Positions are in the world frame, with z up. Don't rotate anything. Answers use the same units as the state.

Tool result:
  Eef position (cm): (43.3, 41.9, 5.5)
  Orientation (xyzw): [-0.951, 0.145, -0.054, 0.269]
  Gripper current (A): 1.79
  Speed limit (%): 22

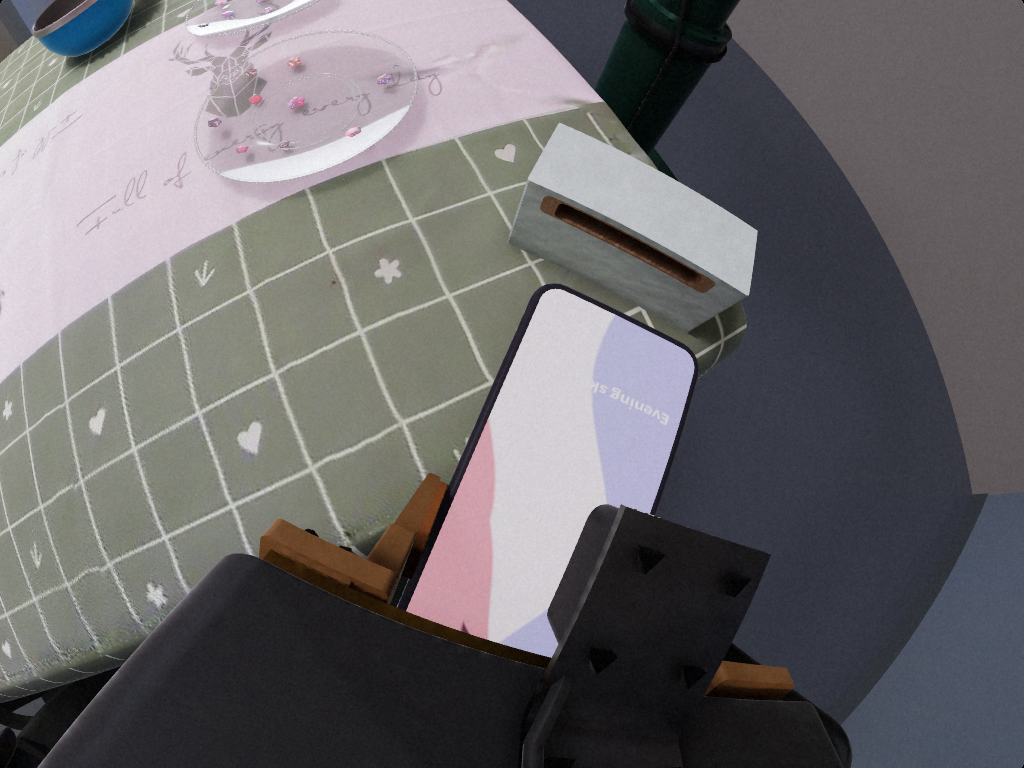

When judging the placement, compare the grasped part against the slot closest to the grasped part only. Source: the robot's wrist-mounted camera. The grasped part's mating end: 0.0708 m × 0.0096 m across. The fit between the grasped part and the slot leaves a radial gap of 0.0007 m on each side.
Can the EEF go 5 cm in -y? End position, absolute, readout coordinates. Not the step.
(43.3, 36.9, 5.5)
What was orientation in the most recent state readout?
[-0.951, 0.145, -0.054, 0.269]
